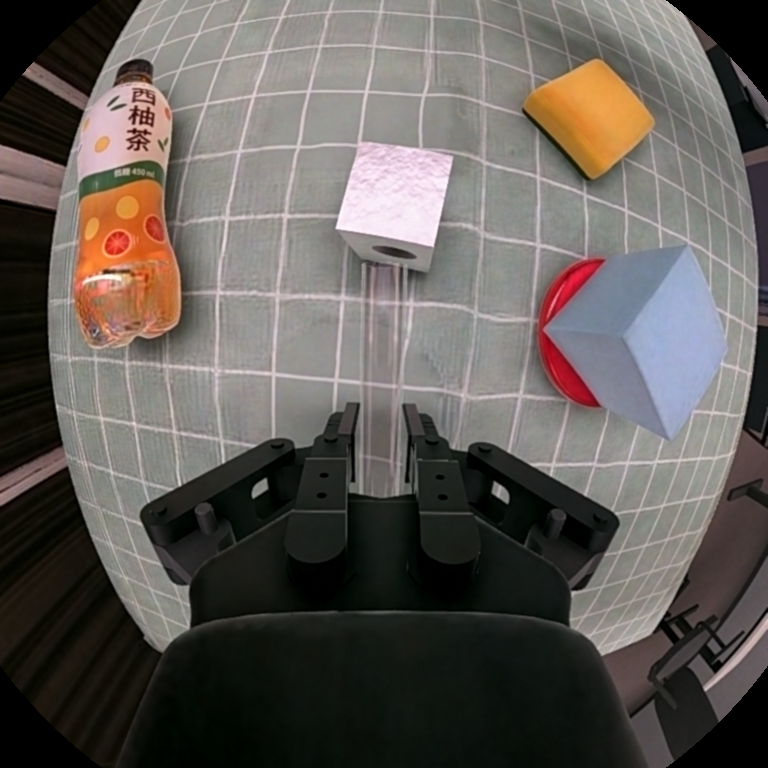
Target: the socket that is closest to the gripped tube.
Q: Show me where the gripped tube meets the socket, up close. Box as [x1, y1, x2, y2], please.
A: [290, 180, 550, 440]
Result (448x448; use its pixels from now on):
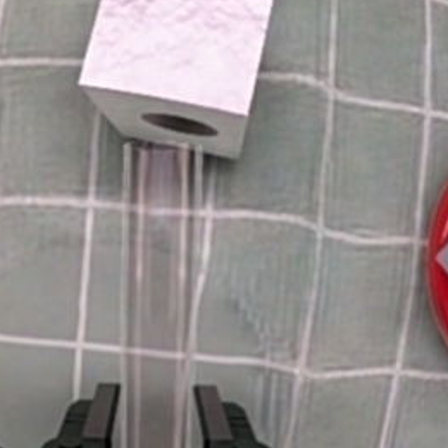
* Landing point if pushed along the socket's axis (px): (169, 121)
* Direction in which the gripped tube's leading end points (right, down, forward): [0.03, -0.98, -0.22]
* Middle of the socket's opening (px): (179, 125)
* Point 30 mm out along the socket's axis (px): (154, 234)
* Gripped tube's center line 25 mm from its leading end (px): (160, 241)
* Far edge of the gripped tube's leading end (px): (162, 150)
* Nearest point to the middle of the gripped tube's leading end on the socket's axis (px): (174, 149)
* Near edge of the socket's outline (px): (182, 116)
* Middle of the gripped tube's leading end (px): (163, 145)
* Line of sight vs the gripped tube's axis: 81.8°
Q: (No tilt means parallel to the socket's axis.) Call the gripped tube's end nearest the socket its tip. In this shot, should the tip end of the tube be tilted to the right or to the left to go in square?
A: It should be tilted to the right.
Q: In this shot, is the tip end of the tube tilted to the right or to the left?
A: It's tilted to the left.
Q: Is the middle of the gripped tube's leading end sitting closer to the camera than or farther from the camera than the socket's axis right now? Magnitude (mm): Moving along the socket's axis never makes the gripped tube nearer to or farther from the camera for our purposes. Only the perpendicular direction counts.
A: Unclear from this view: probably between 5.0 mm closer and 5.0 mm farther. I'd look again from closer, or from another side.
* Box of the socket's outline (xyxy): [140, 113, 218, 136]
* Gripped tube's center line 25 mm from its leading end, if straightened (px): (142, 239)
